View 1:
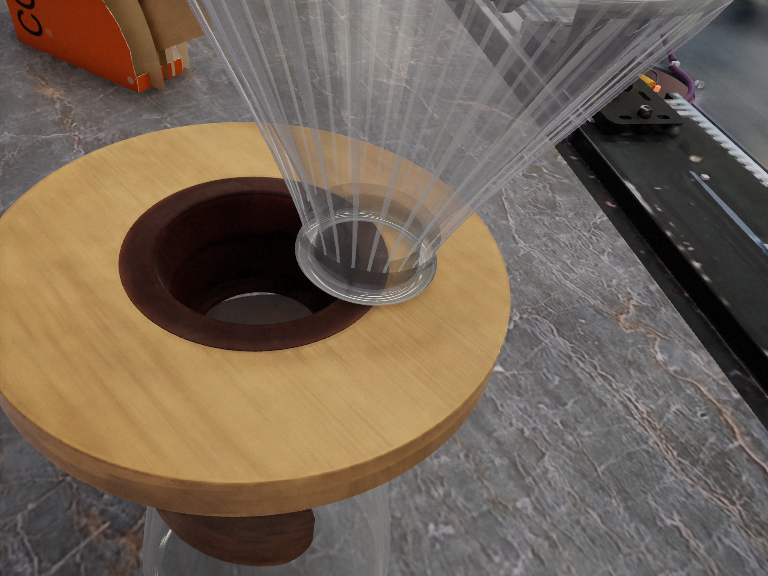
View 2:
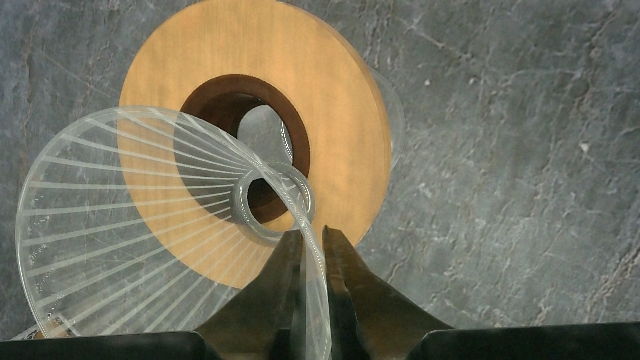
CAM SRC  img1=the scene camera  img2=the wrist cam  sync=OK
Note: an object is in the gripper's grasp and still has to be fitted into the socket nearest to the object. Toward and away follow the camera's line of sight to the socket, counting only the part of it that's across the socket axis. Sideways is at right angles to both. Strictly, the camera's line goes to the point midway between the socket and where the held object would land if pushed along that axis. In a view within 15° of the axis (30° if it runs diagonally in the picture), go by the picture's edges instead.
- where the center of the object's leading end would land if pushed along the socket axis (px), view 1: (365, 260)
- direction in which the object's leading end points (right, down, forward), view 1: [-0.16, 0.71, 0.68]
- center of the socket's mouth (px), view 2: (238, 151)
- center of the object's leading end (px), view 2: (276, 200)
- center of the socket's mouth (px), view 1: (258, 250)
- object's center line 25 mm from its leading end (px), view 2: (248, 221)
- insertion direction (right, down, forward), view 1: [-0.12, 0.72, 0.68]
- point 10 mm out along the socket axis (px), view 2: (226, 156)
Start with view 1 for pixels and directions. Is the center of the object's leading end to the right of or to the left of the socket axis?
right
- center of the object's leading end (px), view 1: (366, 256)
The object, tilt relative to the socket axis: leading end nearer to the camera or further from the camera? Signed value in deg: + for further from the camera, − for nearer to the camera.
1
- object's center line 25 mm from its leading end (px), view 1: (383, 168)
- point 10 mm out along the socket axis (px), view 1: (258, 216)
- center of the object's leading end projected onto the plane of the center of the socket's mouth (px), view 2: (278, 200)
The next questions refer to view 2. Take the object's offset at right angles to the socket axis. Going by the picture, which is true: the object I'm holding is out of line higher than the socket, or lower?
lower
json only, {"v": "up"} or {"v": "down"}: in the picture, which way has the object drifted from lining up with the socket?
{"v": "down"}
